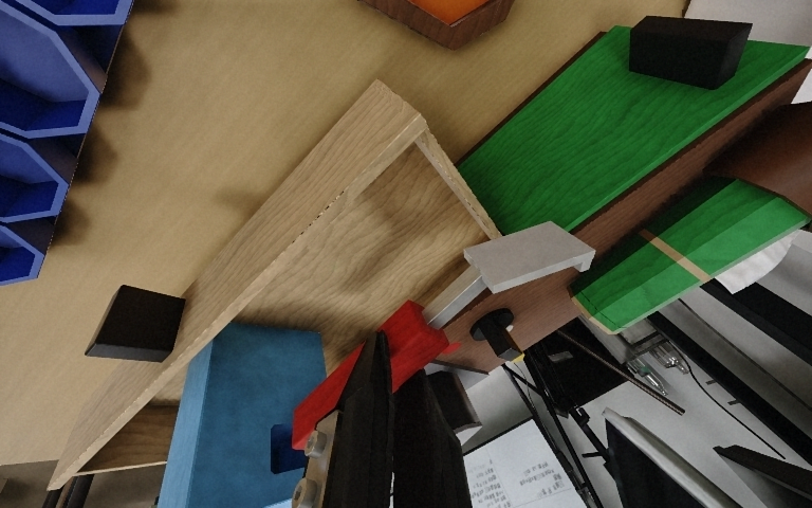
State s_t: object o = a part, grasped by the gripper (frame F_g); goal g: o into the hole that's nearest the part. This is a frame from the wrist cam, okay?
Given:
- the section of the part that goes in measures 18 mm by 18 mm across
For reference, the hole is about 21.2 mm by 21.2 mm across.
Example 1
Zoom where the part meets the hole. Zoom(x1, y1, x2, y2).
zoom(230, 370, 360, 500)
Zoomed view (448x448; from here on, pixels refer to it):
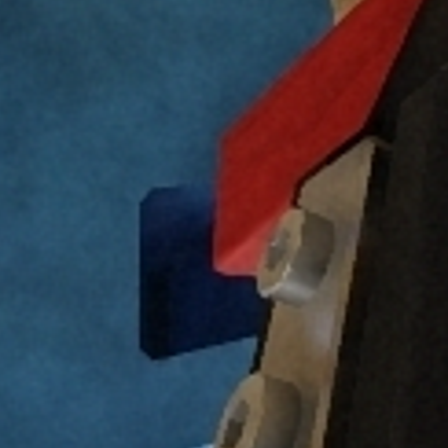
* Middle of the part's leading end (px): x=272, y=206
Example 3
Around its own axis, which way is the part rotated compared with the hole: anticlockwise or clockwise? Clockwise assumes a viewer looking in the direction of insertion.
Clockwise
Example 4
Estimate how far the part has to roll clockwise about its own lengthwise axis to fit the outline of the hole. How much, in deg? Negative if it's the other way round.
-9
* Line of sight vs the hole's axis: 31°
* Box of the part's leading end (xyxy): [205, 130, 331, 284]
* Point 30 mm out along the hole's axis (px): x=318, y=166
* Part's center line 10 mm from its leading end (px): x=315, y=167
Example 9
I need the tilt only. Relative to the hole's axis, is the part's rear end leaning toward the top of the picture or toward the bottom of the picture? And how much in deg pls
0°
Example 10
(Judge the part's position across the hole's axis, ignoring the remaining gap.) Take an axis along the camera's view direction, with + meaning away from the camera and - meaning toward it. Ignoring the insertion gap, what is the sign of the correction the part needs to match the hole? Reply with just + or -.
+
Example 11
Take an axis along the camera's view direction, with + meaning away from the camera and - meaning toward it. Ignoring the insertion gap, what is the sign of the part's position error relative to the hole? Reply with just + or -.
-
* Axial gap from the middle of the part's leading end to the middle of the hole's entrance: 23.8 mm
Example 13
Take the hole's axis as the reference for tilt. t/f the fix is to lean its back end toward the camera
true
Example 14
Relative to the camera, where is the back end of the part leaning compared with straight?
Away from the camera
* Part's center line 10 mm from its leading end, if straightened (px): x=310, y=172
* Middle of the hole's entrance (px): x=212, y=259
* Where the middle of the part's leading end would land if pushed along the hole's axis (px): x=189, y=279
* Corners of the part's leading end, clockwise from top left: x=215, y=130, x=327, y=146, x=331, y=284, x=205, y=279
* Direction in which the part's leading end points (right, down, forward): [-0.67, 0.69, 0.26]
